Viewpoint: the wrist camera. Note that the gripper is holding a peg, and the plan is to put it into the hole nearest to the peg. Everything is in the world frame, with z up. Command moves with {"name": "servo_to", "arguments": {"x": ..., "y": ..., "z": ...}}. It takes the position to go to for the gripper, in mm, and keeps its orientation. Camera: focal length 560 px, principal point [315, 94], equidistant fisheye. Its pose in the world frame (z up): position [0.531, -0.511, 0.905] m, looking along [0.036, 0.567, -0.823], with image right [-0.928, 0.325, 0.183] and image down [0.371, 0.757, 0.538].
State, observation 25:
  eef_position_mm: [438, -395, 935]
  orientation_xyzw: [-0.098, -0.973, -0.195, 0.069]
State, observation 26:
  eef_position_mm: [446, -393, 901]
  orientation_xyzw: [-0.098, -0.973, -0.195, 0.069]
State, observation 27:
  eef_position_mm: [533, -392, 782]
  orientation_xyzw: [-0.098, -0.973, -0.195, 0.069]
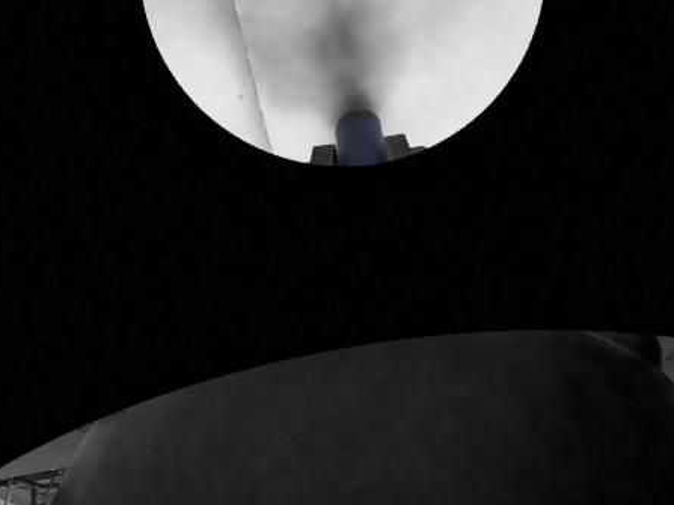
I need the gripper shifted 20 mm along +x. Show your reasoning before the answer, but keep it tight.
Now at [533, -392, 782]
Move by [20, 0, 0]
x: 533 + 20 = 553
y: -392 + 0 = -392
z: 782 + 0 = 782
Answer: {"name": "servo_to", "arguments": {"x": 553, "y": -392, "z": 782}}
